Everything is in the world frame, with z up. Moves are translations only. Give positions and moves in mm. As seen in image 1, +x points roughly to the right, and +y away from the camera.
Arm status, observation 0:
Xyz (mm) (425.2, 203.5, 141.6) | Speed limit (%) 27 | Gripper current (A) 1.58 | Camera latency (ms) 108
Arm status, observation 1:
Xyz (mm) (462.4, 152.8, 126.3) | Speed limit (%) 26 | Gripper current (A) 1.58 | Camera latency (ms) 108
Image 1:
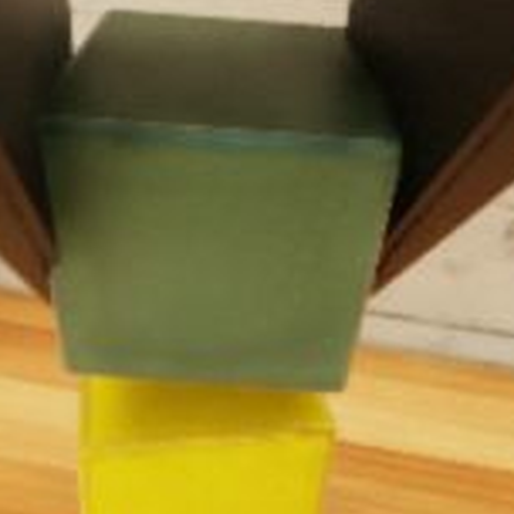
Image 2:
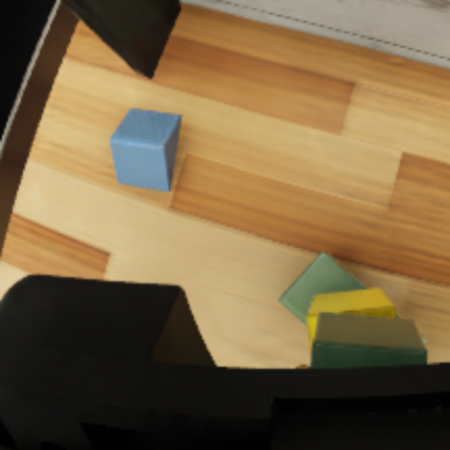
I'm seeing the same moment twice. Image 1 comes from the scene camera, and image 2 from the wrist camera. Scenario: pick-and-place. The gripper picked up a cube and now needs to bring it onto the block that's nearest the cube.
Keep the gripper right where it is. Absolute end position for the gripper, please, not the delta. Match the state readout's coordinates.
(462.4, 152.8, 126.3)
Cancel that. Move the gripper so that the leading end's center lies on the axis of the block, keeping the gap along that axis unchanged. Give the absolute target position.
(460.7, 152.6, 126.3)
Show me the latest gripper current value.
1.58 A
